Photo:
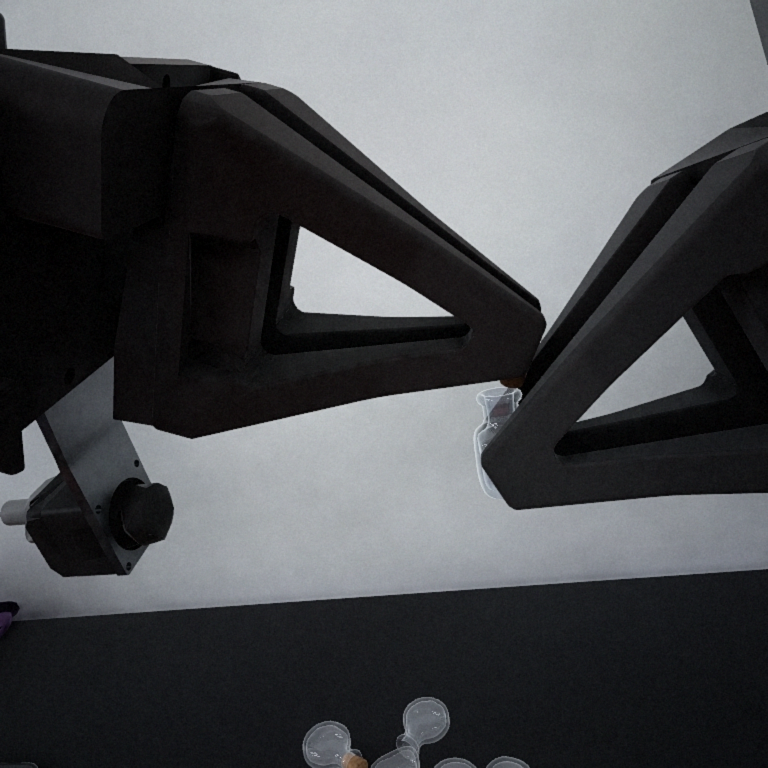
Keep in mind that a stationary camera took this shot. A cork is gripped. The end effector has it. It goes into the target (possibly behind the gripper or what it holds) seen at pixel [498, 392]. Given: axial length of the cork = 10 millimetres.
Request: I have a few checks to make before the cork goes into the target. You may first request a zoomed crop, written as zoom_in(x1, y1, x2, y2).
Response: zoom_in(440, 330, 550, 440)
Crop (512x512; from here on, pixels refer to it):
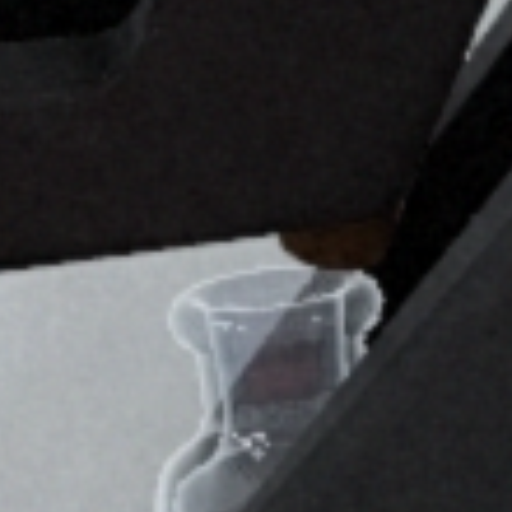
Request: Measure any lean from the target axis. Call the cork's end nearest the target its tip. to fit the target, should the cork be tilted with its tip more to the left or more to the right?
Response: right
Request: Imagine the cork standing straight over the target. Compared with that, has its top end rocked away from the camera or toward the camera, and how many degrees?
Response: Toward the camera, 5 degrees.
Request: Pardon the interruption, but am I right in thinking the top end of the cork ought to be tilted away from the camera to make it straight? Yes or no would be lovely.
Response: Yes
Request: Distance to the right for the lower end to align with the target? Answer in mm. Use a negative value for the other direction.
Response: -3
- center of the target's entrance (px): (271, 289)
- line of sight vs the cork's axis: 73°
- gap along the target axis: 1 mm
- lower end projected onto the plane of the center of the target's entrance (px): (331, 280)
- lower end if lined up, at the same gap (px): (269, 268)
